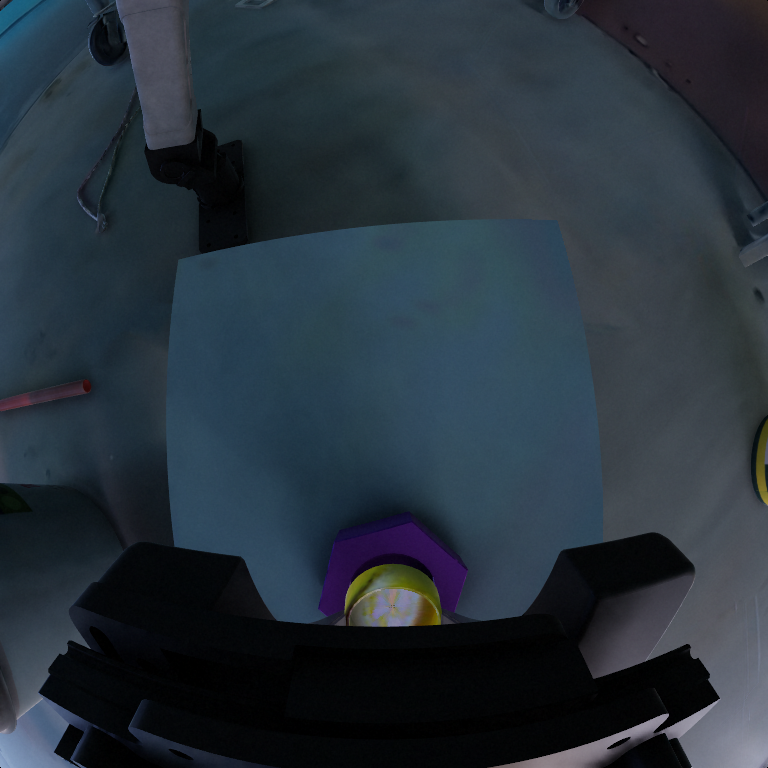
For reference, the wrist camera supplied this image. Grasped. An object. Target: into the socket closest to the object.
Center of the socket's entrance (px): (392, 592)
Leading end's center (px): (392, 603)
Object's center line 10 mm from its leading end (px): (393, 615)
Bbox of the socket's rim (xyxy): [349, 553, 435, 628]
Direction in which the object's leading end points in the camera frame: [-0.01, 0.06, 1.00]
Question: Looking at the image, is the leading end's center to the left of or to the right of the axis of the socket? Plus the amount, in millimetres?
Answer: 0.3 mm left
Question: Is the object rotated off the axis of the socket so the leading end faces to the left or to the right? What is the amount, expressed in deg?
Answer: 0°
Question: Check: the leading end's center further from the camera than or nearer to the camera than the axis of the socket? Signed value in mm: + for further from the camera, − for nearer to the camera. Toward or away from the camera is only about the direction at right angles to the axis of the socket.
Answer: -3.2
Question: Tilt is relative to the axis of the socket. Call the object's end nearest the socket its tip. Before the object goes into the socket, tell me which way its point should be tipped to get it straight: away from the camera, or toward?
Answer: Away
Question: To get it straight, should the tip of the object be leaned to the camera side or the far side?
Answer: Lean it 4° to the far side.
